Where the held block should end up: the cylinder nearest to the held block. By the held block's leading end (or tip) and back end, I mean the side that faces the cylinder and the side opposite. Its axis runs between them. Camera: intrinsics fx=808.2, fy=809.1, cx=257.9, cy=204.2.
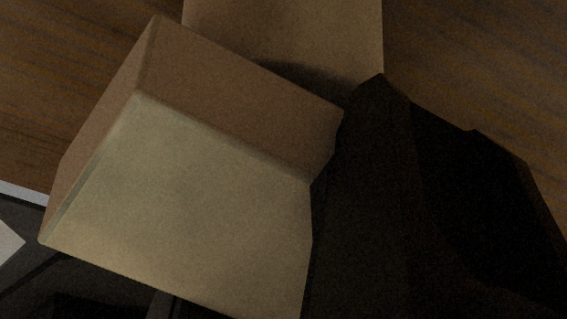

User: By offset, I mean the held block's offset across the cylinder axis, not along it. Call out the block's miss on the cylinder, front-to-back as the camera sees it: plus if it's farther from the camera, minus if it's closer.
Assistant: +4 mm
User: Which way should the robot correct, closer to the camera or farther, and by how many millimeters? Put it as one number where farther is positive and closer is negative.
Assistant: -4 mm
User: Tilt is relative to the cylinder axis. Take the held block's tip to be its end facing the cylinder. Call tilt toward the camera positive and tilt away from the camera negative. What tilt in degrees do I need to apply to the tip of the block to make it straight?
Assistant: +13°
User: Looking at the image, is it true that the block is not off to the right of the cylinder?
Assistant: No
